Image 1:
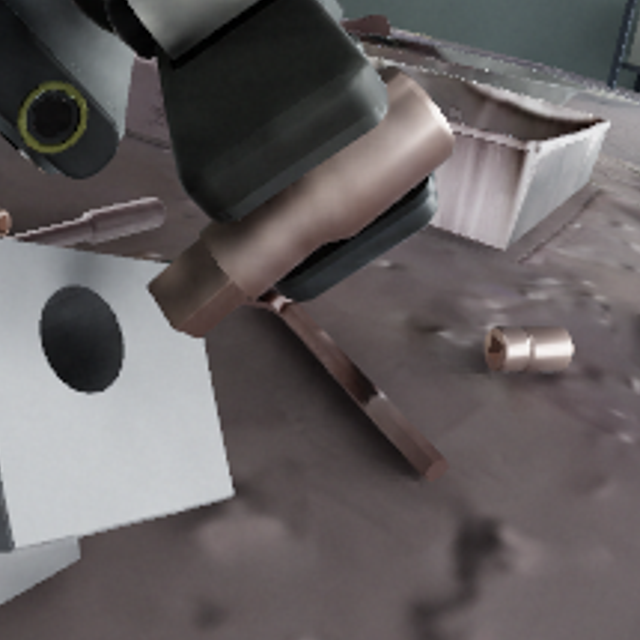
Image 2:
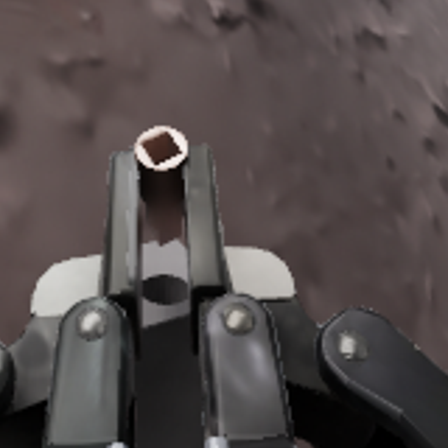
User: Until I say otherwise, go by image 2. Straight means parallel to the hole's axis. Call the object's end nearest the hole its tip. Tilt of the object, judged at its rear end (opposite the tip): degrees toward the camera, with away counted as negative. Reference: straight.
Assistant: 32°
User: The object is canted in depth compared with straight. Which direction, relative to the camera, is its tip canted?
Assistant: Away from the camera
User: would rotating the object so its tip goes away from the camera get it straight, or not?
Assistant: no
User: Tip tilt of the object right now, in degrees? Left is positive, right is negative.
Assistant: -3°
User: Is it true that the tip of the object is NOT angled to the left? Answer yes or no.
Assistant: yes
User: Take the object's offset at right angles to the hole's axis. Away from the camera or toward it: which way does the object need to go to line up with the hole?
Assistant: toward
